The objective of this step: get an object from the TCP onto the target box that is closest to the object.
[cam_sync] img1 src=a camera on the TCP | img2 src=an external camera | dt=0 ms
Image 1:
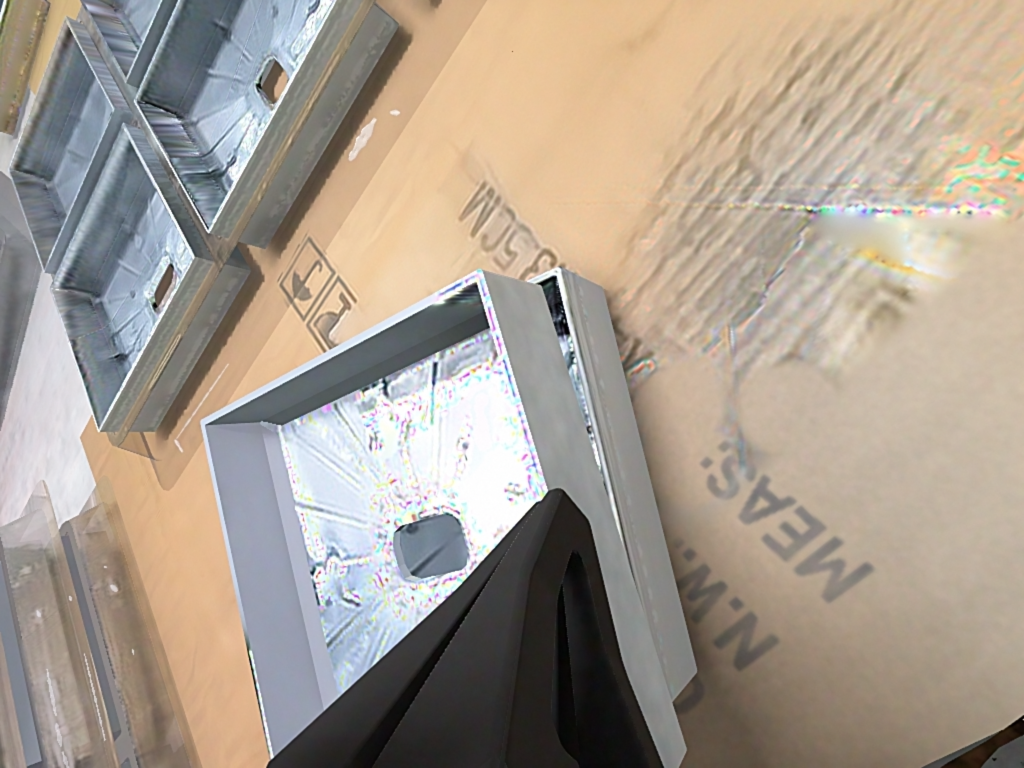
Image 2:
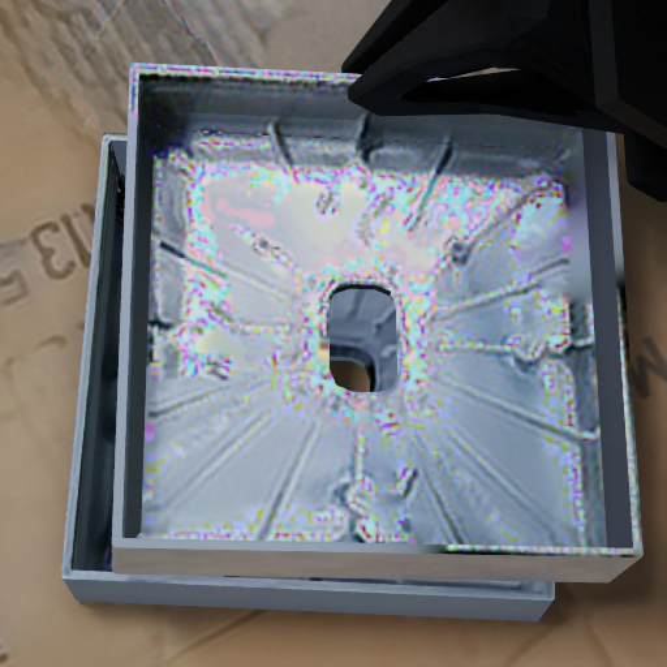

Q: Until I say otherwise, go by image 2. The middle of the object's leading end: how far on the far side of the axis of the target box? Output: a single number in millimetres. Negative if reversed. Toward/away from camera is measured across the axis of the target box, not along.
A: +2.3

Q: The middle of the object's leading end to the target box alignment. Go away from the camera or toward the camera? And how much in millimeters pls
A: toward, 2.3 mm

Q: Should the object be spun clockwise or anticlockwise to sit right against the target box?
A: clockwise

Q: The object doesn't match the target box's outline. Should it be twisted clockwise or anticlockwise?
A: clockwise

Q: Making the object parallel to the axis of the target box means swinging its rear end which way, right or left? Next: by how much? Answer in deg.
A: left, 5 degrees
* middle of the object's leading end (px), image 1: [435, 545]
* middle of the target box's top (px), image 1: [441, 508]
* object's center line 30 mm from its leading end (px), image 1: [368, 571]
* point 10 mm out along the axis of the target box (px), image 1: [421, 511]
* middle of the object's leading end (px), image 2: [362, 342]
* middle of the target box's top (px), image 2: [318, 355]
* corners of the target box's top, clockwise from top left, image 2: [101, 131], [555, 152], [556, 602], [59, 579]
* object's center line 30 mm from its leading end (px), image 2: [376, 303]
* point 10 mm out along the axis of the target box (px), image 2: [319, 344]
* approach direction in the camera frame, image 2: [-0.02, 0.34, 0.94]
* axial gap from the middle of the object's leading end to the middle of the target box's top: 8.1 mm
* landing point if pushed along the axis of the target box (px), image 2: [361, 351]
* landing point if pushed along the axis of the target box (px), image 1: [451, 541]

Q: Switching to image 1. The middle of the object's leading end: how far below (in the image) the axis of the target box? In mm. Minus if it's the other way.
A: +11.7

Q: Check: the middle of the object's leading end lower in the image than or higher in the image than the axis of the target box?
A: lower

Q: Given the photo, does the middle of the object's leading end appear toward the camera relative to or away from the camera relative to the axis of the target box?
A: toward

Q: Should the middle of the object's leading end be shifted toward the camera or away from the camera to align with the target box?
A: away
